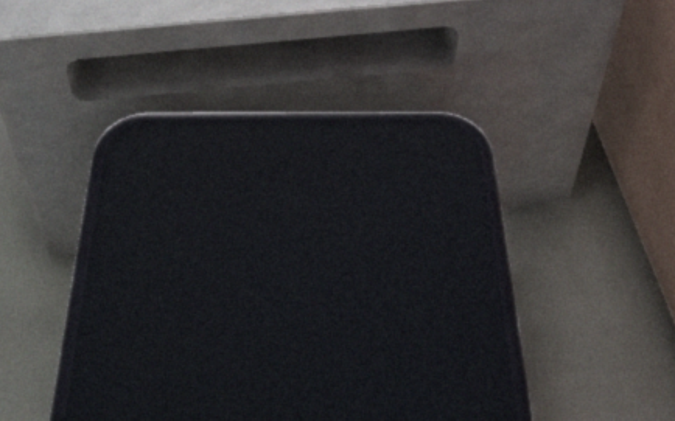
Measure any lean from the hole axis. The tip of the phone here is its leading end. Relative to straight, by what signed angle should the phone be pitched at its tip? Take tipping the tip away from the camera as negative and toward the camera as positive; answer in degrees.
-4°
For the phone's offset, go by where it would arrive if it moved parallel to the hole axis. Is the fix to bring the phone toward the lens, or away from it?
Toward the lens, 4.2 mm.
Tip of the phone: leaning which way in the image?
Right
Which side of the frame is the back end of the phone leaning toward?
Left
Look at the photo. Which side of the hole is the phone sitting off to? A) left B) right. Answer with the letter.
B
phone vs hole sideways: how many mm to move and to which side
4.3 mm, left
